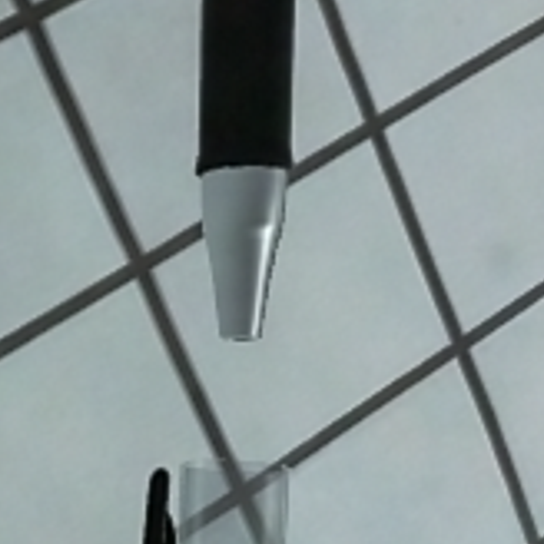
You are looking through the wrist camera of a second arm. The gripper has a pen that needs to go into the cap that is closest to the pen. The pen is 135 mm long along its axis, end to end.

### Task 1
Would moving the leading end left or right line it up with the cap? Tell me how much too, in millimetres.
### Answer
0.0 mm

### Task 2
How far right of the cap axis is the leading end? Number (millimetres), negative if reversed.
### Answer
0.0

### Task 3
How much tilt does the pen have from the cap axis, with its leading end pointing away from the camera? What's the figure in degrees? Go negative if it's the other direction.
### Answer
-4.5

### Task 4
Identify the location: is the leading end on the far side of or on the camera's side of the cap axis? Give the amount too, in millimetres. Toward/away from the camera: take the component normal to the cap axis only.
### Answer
Can't tell exactly from this view: somewhere between 4.0 mm to the camera's side and 8.0 mm to the far side. A closer look or another angle would help.

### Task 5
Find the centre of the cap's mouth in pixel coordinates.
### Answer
[234, 465]

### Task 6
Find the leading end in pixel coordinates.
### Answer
[239, 340]

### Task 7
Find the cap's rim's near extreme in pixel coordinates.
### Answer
[234, 471]

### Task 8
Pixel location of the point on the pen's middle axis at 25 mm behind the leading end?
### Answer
[245, 67]

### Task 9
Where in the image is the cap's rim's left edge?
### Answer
[183, 463]

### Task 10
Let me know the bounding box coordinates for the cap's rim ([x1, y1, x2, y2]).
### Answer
[184, 460, 286, 471]

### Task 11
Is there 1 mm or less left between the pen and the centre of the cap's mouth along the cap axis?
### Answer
no

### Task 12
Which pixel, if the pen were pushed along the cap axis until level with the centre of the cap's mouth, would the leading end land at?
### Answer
[234, 466]

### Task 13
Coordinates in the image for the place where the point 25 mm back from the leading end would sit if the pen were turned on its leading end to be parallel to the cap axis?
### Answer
[252, 61]
